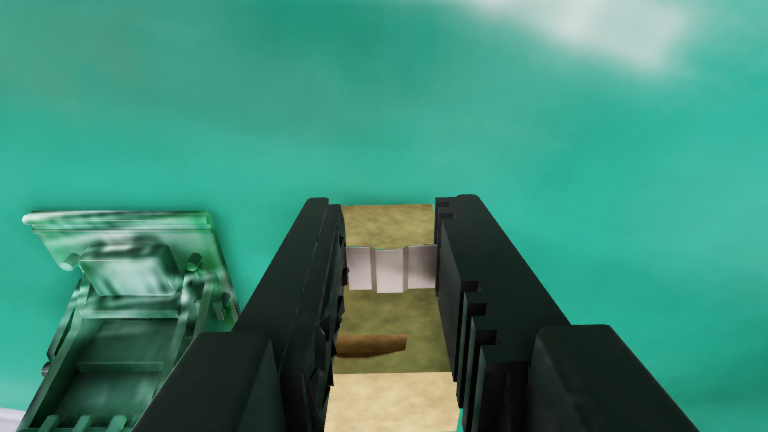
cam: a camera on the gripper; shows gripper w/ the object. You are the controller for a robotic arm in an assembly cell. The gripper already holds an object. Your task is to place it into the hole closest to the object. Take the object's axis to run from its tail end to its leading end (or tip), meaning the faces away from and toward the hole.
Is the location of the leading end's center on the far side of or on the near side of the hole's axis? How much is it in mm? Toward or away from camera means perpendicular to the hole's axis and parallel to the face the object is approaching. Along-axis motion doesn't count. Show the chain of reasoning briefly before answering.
Leading end at x=393, y=286, hole at x=361, y=346
Gap along the axis ≈ 17.7 mm
Pushed straight in, it lands at x=394, y=345
Its miss has a component of 1.5 px to the near side
Scale that way ≈ 4.06 px/mm
Offset = 1.5 / 4.06 = 0.4 mm
=> 0.4 mm to the near side
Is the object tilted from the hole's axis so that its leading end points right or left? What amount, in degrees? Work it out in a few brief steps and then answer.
Leading end at x=393, y=286
10 mm back along its center line: x=393, y=244
If it were straight, that would be at x=393, y=244
The difference has a component of 0.1 px left
At about 5.92 px/mm, that's 0.1 / 5.92 = 0.0 mm
Its tail end leans asin(0.0 / 10) = 0° that way
=> 0°
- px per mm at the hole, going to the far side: 4.1
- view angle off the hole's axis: 36°
